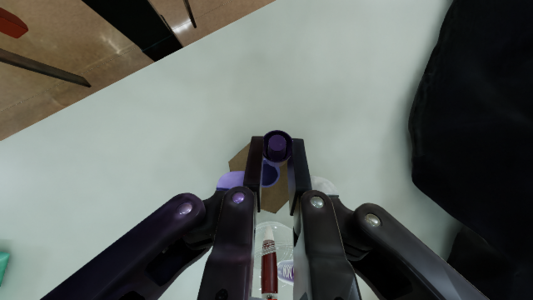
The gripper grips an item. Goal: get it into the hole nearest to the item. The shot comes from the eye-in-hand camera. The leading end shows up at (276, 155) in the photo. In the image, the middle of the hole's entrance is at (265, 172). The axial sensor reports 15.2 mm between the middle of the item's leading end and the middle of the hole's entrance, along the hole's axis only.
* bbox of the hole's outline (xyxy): [252, 160, 278, 185]
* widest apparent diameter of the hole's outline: 26 px
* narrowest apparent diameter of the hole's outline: 25 px
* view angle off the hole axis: 8°
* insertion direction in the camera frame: [0.04, 0.26, 0.97]
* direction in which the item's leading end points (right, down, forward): [0.04, 0.27, 0.96]
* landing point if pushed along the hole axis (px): (276, 160)
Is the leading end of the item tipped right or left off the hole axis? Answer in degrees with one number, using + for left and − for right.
0
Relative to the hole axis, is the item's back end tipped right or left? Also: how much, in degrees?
0°
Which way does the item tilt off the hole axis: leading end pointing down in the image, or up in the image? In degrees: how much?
down, 1°
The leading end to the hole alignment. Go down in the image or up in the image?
down
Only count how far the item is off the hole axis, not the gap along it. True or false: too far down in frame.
False
